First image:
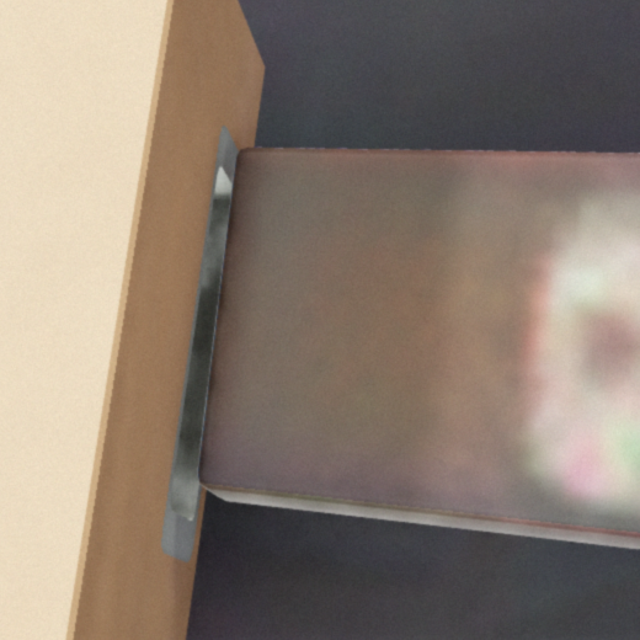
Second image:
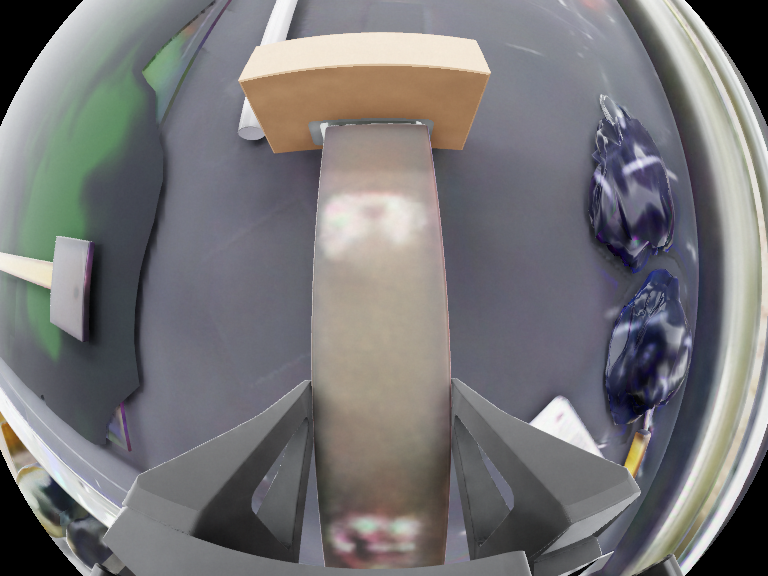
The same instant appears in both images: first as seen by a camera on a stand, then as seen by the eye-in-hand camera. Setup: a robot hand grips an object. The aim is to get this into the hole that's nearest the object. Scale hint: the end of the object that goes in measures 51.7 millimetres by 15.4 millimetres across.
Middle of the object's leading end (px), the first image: [223, 321]
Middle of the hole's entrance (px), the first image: [206, 343]
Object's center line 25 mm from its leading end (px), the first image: [395, 333]
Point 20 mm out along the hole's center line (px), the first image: [340, 355]
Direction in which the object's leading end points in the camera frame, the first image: [-0.92, -0.06, 0.39]
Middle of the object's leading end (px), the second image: [376, 132]
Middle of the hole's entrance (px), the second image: [371, 131]
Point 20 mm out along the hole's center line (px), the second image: [370, 159]
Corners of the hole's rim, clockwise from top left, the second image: [319, 123], [422, 121], [419, 141], [324, 142]
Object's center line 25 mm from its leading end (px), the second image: [377, 169]
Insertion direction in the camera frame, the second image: [-0.01, -0.98, 0.21]
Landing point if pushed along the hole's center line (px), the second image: [376, 128]
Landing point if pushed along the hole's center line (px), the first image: [206, 320]

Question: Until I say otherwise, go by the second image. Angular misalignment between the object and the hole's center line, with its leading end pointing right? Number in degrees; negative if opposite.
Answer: -1

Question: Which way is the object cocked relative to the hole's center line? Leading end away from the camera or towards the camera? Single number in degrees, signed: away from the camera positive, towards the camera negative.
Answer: 1

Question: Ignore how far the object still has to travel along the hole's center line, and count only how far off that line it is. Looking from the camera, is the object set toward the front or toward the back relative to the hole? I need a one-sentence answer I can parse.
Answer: It is set toward the front.

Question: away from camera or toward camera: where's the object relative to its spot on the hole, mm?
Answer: toward camera, 2.0 mm

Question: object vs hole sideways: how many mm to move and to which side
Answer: 3.0 mm, left

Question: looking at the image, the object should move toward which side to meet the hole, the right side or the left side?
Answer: the left side

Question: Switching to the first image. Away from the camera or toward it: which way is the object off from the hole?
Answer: toward

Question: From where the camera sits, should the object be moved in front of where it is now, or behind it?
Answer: behind
